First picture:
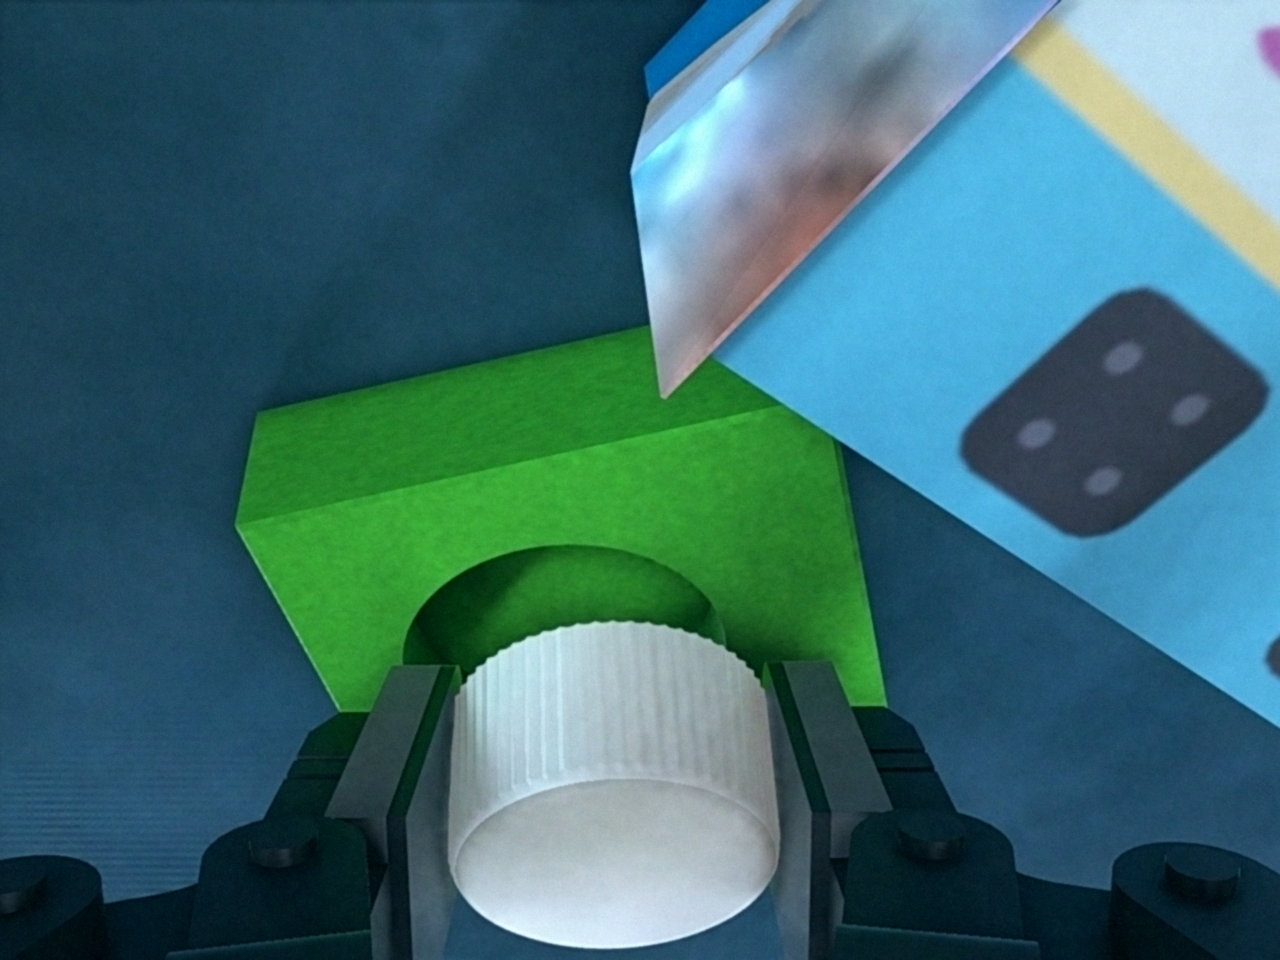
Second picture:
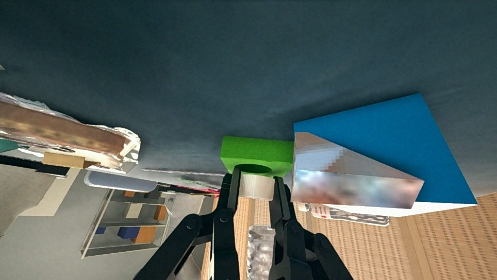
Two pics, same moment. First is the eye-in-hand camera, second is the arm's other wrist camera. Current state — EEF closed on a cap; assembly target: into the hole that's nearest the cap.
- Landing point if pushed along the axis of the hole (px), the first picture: (606,673)
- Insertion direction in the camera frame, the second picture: [0.09, -0.90, 0.42]
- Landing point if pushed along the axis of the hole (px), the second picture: (256,170)
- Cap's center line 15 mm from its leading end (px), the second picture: (254,195)
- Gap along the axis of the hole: 6.5 mm
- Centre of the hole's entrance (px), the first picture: (565,661)
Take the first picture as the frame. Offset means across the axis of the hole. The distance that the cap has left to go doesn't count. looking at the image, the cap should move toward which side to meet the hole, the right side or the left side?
the left side
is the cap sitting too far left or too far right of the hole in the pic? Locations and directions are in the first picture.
too far right
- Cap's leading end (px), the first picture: (609,720)
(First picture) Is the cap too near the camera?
No
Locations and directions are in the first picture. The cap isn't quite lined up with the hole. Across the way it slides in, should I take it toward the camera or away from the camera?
toward
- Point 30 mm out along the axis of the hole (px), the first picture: (576,910)
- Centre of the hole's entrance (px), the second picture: (252,169)
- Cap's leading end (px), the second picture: (256,177)
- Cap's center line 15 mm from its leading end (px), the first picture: (615,848)
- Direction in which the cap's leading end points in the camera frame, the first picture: [-0.05, -0.71, 0.71]
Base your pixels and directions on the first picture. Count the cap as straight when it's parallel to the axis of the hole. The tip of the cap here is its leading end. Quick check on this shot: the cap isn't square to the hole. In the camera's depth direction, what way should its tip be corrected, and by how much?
Away from the camera, 4°
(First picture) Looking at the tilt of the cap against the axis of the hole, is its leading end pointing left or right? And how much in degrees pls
Right, 1°
